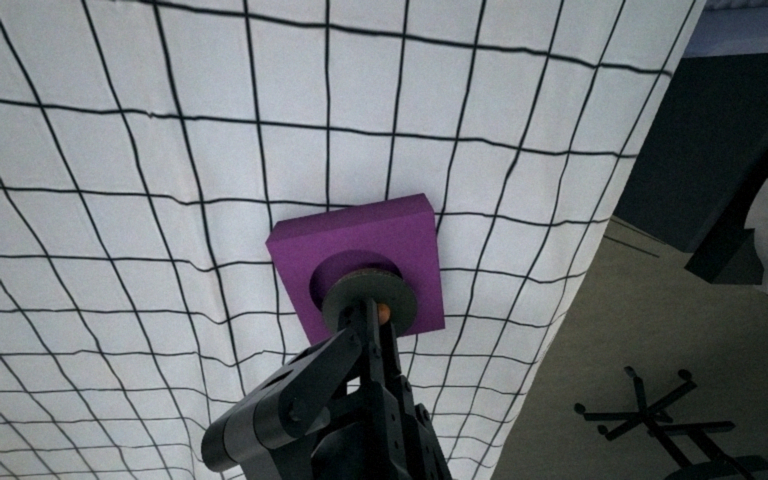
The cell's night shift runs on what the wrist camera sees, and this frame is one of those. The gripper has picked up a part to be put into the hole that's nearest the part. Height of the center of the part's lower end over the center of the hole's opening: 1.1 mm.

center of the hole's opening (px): [357, 289]
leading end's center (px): [369, 300]
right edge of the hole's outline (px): [404, 287]
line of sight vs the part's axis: 41°
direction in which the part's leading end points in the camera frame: [-0.08, -0.48, 0.87]
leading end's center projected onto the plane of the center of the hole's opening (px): [369, 299]
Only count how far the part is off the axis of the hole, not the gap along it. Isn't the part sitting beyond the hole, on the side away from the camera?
Yes
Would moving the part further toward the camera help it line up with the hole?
Yes
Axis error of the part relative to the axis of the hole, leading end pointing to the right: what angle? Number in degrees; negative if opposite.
0
